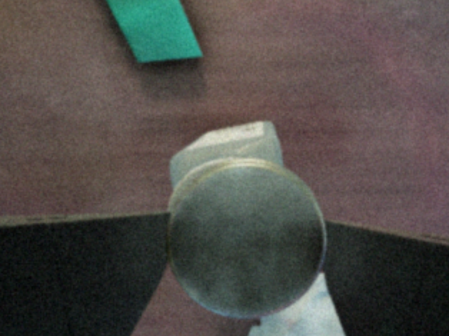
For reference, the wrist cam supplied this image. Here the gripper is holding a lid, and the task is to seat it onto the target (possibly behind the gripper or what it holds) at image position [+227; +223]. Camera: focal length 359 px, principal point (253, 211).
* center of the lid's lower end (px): (247, 234)
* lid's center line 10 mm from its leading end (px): (246, 243)
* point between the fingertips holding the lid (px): (255, 228)
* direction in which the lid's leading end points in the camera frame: [0.00, -0.17, 0.99]
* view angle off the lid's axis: 13 deg
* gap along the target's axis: 0.92 cm
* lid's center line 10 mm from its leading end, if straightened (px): (245, 248)
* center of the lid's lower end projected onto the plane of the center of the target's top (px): (248, 223)
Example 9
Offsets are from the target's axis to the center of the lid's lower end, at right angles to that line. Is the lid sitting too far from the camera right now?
No
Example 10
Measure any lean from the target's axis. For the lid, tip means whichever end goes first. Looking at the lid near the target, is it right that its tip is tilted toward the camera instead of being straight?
No
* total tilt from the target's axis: 9 deg
